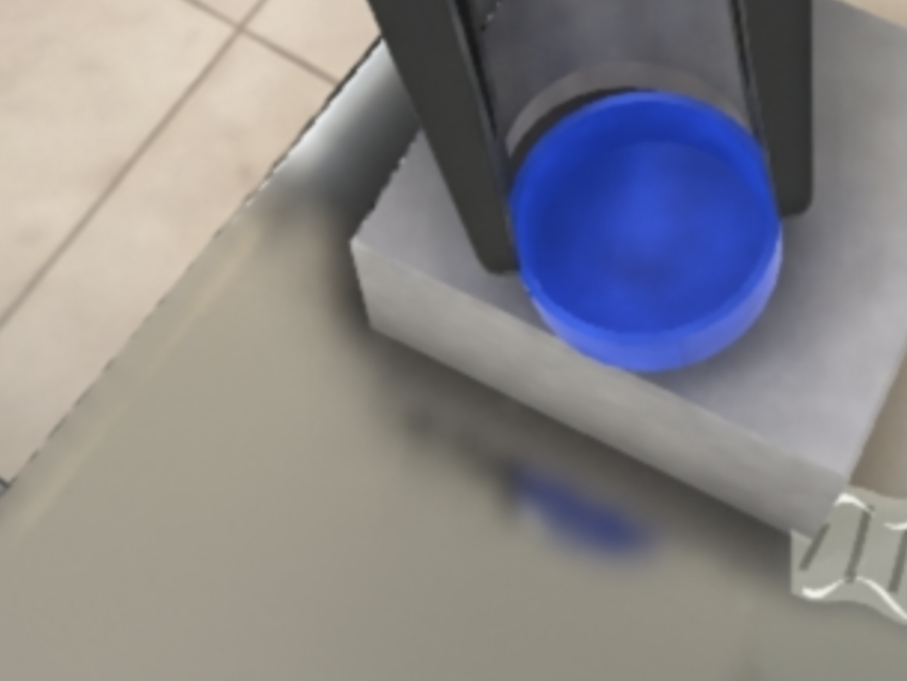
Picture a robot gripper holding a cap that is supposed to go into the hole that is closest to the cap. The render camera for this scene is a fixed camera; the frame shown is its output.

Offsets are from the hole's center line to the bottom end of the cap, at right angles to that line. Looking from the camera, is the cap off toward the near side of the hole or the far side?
Near side
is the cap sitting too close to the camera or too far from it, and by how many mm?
too close to the camera, 13 mm
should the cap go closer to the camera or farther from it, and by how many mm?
farther from the camera, 13 mm
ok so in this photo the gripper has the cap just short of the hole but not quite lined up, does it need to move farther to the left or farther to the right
farther to the left
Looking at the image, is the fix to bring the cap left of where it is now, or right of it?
The fix is to bring it left.
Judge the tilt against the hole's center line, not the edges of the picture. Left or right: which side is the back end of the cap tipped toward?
Left
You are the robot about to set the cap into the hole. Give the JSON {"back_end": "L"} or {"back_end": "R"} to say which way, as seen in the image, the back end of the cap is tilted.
{"back_end": "L"}
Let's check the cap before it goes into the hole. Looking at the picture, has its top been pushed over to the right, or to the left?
Left
